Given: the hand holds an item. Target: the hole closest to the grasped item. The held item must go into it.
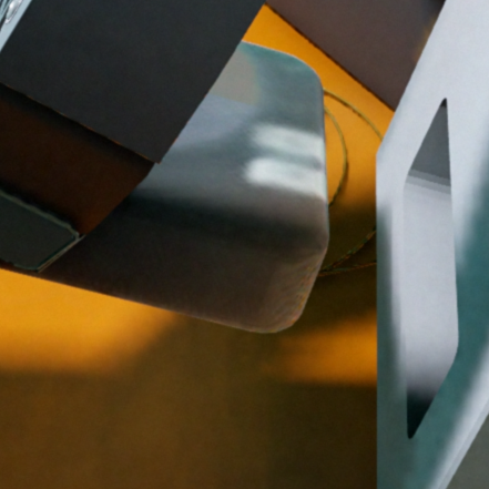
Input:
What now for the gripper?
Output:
Roll the item 7.3° clockwise, as seen from its tail end. Move the item 5 mm toward the bottom of the picture and 2 mm to the near side. Then guide it straight in.
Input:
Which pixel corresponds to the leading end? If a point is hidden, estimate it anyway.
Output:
[313, 195]
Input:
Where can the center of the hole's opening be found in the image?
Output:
[428, 259]
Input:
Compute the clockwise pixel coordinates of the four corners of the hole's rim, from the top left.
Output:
[446, 89], [459, 351], [407, 448], [402, 183]
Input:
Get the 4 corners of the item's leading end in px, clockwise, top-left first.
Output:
[326, 69], [334, 247], [298, 335], [295, 151]
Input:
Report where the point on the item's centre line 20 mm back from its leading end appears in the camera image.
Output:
[196, 164]
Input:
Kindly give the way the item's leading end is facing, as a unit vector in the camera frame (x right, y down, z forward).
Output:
[0.94, 0.25, 0.23]
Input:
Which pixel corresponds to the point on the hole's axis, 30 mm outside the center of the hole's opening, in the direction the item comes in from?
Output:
[255, 213]
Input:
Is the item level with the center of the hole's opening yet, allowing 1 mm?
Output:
no
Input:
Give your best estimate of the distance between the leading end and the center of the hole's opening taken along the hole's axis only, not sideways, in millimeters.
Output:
21 mm
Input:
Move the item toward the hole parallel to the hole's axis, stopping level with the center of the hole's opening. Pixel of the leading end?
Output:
[433, 227]
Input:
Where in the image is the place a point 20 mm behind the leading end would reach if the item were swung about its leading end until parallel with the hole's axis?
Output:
[196, 163]
